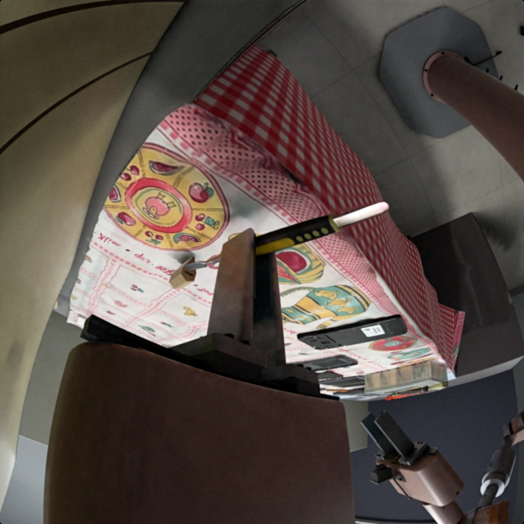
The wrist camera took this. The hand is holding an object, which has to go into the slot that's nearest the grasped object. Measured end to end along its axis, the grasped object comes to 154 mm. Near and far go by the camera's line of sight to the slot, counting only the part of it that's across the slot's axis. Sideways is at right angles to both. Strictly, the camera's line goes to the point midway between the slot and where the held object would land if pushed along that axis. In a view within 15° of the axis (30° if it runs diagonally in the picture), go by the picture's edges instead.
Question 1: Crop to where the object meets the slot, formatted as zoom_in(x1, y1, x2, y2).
zoom_in(120, 200, 220, 300)
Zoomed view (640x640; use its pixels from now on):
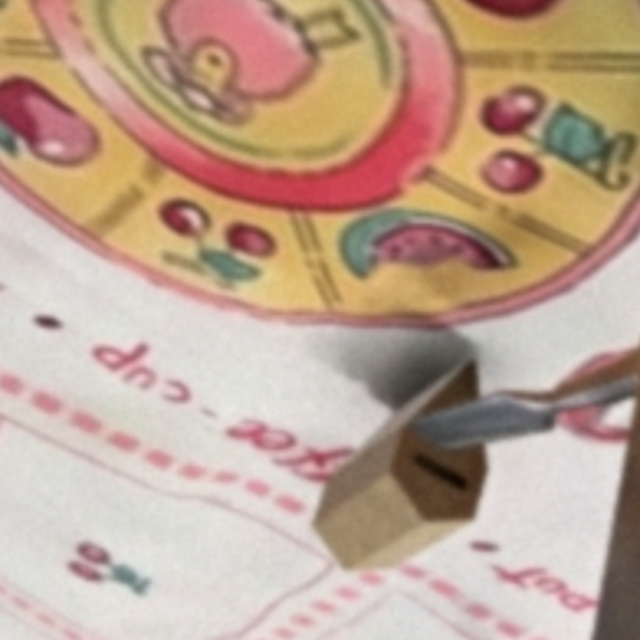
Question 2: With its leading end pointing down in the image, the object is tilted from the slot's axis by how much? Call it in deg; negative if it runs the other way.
-9
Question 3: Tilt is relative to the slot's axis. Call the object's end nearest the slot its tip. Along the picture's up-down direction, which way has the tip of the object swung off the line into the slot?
Upward
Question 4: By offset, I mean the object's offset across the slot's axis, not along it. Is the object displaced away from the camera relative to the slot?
No
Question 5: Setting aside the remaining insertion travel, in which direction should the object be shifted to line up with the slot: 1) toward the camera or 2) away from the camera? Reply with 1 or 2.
2
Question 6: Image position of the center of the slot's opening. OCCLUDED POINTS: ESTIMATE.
[440, 471]
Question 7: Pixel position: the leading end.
[422, 438]
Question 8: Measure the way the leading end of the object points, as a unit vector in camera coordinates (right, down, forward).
[-0.76, 0.20, 0.62]
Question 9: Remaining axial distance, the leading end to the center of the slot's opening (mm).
5 mm
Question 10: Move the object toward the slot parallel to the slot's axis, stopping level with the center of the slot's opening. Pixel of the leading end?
[403, 451]
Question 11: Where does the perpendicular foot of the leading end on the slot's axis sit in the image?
[460, 459]
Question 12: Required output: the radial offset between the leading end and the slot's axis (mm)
6
